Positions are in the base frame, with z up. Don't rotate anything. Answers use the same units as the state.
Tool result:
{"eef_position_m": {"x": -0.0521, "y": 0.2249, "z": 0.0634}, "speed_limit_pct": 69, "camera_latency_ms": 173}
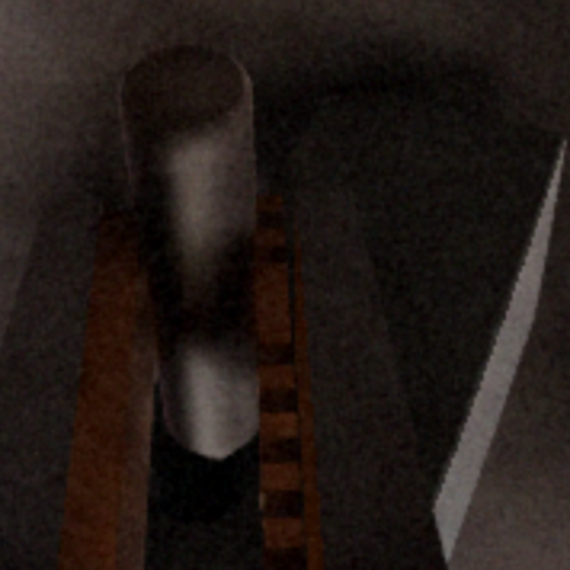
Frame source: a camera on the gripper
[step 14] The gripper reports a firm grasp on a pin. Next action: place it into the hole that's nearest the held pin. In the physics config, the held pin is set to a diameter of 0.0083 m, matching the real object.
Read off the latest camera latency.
173 ms

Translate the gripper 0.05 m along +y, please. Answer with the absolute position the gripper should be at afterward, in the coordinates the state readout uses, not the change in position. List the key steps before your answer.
Now at {"x": -0.0521, "y": 0.2249, "z": 0.0634}
Move by {"x": 0.0000, "y": 0.0500, "z": 0.0000}
x: -0.0521 + 0.0000 = -0.0521
y: 0.2249 + 0.0500 = 0.2749
z: 0.0634 + 0.0000 = 0.0634
Answer: {"x": -0.0521, "y": 0.2749, "z": 0.0634}
